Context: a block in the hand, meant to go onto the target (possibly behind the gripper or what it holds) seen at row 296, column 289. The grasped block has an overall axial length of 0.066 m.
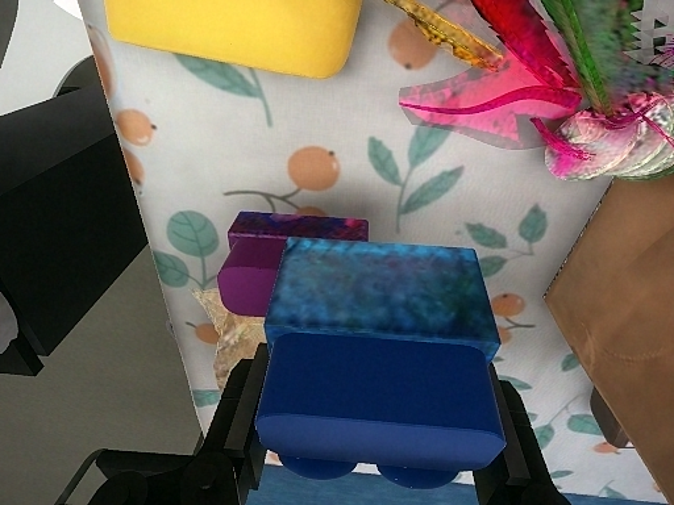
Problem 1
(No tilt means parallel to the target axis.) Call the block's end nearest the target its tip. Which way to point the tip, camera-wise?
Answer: Away from the camera.
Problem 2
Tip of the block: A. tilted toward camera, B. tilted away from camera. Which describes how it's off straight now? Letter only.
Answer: A
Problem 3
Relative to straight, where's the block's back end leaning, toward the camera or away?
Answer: It's leaning away from the camera.
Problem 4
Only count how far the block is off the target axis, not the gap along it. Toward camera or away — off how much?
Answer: 8.1 mm toward the camera.
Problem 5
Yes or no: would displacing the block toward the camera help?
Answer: No
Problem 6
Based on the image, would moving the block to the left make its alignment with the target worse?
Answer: No
